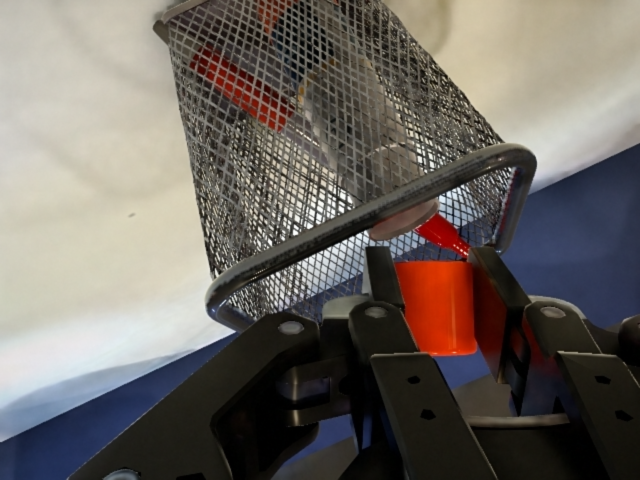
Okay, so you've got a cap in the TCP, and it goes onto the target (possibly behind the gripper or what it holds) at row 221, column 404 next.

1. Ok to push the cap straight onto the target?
Not yet. Swing the cap's tail end 25.2° right and 9.5° towards the camera, pivoting on its leading end. Then push it straight on.
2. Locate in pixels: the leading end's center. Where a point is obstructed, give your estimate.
(426, 264)
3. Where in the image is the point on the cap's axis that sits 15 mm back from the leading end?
(427, 316)
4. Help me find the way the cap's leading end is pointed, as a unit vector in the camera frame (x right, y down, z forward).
[0.00, -0.99, 0.13]
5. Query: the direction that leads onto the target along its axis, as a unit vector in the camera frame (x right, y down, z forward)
[-0.38, -0.85, 0.36]
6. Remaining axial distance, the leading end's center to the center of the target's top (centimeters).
1.5 cm
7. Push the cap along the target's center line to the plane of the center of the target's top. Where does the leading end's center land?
(404, 221)
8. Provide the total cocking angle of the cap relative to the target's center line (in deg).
26.9
